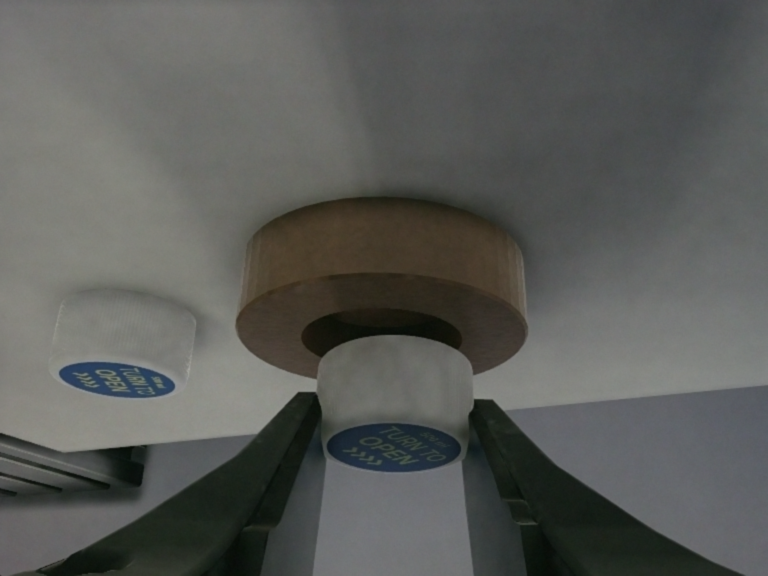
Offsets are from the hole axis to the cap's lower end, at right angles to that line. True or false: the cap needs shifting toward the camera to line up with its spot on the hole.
True

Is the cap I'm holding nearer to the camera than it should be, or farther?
It's farther than it should be.

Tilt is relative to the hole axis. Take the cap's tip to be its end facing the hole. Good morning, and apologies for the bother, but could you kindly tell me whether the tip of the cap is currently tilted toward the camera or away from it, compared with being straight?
Away

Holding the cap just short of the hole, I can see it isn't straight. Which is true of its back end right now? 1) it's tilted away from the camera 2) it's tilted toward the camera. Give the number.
2

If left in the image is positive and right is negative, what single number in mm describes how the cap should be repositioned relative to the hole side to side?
+2.7 mm
